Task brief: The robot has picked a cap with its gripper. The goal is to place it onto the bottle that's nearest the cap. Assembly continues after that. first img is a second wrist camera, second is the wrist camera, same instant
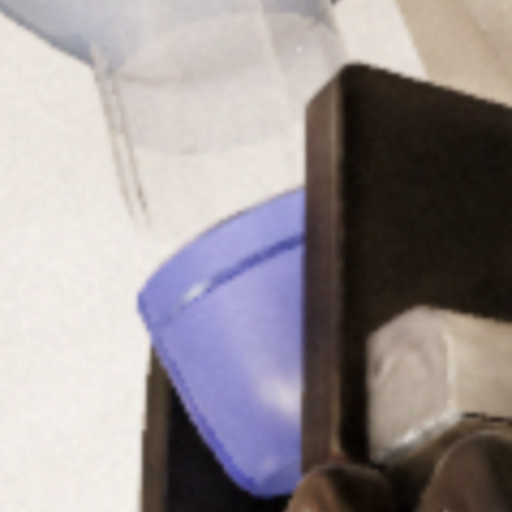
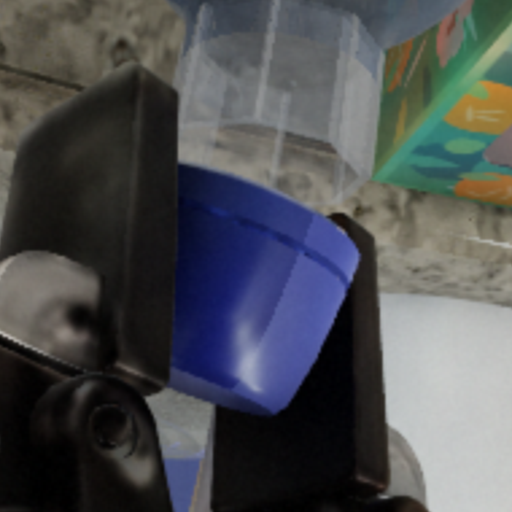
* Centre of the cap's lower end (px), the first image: (288, 240)
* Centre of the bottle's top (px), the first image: (252, 185)
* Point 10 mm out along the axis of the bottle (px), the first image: (277, 275)
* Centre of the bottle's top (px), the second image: (263, 166)
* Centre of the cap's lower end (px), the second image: (234, 211)
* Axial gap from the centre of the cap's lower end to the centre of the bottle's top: 6 mm
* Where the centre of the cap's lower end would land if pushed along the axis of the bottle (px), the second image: (243, 168)
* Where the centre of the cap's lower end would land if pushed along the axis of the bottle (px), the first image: (273, 189)
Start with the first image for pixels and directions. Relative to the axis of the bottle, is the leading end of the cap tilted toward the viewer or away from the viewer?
Toward
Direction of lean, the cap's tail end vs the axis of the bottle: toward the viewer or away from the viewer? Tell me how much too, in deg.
Away, 8.5 degrees
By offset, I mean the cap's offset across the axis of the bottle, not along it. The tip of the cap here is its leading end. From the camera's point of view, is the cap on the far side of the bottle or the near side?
The far side
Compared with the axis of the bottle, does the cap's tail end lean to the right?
Yes
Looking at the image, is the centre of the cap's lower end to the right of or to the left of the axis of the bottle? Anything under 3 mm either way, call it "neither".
neither
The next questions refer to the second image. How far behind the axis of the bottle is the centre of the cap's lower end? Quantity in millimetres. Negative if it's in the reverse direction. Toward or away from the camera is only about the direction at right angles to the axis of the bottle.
1
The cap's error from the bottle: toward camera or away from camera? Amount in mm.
Away from camera, 1 mm.
